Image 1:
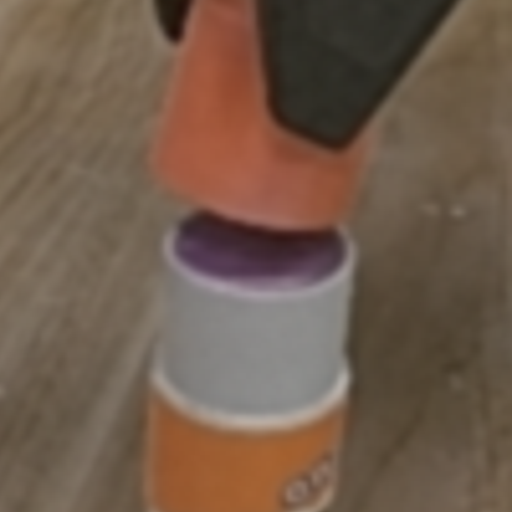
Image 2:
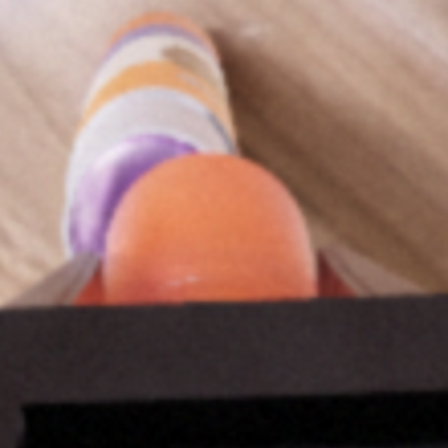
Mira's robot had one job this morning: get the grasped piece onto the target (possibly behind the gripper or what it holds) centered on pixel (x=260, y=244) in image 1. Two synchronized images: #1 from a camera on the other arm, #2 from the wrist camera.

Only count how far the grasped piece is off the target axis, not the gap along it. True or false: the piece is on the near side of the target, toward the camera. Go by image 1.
False
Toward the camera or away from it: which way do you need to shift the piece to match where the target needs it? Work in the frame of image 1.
Toward
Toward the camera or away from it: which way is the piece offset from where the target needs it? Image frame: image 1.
Away
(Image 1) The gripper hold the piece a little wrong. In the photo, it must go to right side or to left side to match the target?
Right side
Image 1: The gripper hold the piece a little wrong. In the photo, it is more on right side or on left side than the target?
Left side
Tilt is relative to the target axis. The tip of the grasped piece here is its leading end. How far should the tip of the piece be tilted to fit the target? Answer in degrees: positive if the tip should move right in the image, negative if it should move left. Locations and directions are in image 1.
+11.1°
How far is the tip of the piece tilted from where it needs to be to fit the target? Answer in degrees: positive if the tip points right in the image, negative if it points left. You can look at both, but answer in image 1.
-11.1°
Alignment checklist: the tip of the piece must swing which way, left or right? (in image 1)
right
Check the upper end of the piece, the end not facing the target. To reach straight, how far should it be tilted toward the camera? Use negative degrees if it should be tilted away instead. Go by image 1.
6.4°
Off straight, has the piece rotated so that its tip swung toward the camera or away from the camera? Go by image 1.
Toward the camera
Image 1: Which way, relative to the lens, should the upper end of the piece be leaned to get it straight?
Toward the lens
